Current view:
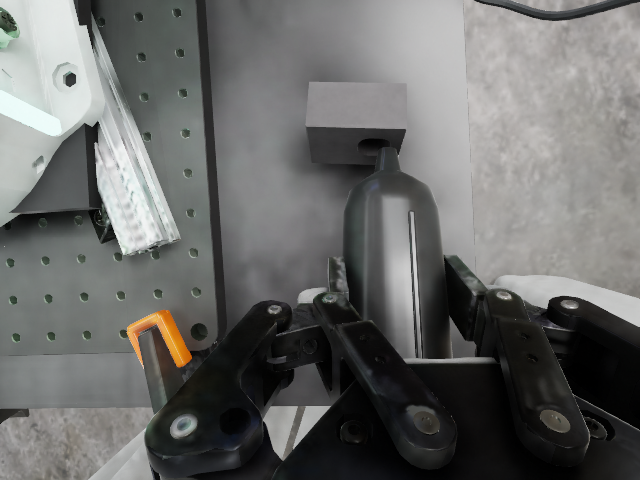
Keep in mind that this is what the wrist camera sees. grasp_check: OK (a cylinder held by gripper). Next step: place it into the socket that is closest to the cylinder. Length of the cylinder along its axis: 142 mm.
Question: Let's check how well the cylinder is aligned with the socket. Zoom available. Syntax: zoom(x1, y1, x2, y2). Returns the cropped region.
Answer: zoom(280, 110, 460, 290)
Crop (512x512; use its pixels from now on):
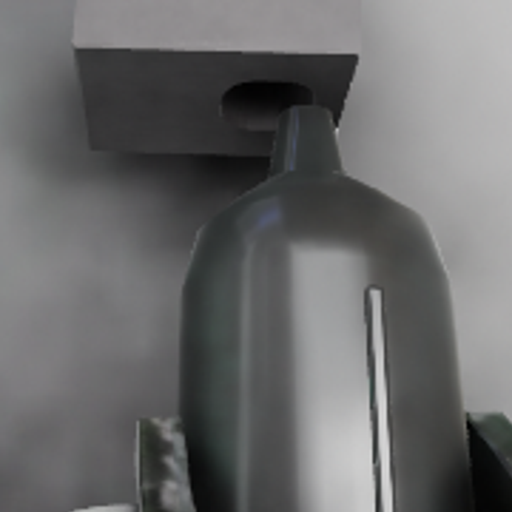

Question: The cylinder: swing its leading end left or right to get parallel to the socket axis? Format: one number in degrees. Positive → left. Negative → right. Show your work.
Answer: Leading end at [304, 118]
50 mm back along its center line: [312, 379]
If it were straight, that would be at [302, 379]
The difference has a component of 10.4 px right
At about 6.01 px/mm, that's 10.4 / 6.01 = 1.7 mm
Its rear end leans asin(1.7 / 50) = 2° that way, so its leading end points left
So: -2

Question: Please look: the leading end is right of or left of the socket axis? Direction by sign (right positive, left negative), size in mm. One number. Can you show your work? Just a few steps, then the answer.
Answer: Leading end at [304, 118], socket at [267, 106]
Gap along the axis ≈ 4.0 mm
Pushed straight in, it lands at [304, 99]
Its miss has a component of 36.5 px right
Scale that way ≈ 5.45 px/mm
Offset = 36.5 / 5.45 = 6.7 mm
So: 6.7

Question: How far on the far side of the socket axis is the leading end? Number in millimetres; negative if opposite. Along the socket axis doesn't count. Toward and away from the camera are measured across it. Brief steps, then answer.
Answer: Leading end at [304, 118], socket at [267, 106]
Gap along the axis ≈ 4.0 mm
Pushed straight in, it lands at [304, 99]
Its miss has a component of 5.9 px towards the camera
Scale that way ≈ 2.94 px/mm
Offset = 5.9 / 2.94 = 2.0 mm
So: -2.0
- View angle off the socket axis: 58 deg
